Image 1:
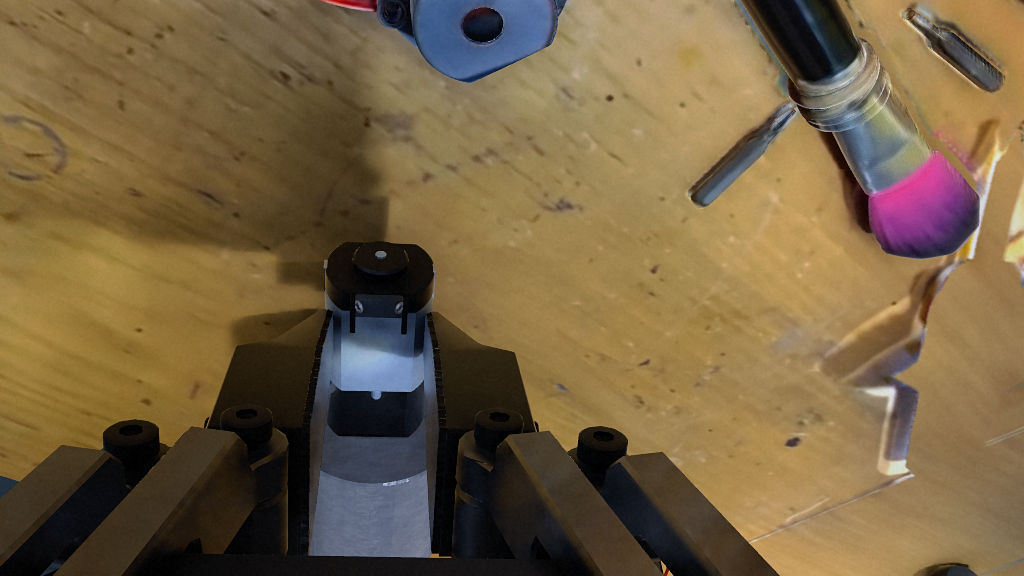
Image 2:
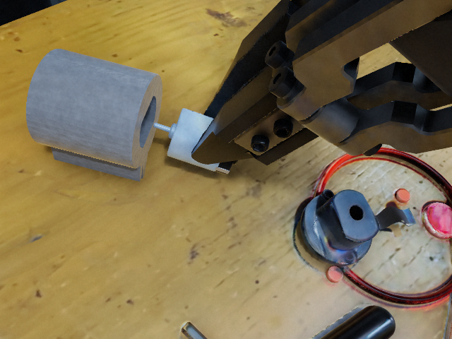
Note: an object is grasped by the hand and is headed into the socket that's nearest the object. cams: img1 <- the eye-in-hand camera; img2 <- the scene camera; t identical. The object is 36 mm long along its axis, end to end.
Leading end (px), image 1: [376, 396]
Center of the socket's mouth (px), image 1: [374, 404]
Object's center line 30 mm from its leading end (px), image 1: [380, 281]
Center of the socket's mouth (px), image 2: [148, 122]
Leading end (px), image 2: [153, 124]
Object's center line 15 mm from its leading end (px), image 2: [190, 136]
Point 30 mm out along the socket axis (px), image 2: [221, 141]
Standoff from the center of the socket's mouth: 2.4 mm
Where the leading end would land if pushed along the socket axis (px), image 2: [148, 123]
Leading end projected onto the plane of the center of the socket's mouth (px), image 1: [375, 403]

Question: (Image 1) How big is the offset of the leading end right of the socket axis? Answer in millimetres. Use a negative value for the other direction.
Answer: +0.3

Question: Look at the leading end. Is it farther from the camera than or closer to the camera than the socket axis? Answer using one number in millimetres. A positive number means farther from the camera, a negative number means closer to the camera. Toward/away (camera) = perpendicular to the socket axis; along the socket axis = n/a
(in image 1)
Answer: +0.3

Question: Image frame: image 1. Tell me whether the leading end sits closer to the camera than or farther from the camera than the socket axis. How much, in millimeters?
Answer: Farther, 0.3 mm

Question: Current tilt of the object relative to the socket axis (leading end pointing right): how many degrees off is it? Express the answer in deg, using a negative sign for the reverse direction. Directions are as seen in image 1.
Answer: +0.5

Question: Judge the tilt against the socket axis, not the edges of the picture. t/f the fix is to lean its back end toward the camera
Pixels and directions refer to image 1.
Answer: true

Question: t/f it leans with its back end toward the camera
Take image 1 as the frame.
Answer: false

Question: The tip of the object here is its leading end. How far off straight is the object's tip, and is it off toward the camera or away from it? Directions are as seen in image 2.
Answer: 7.0°, toward the camera
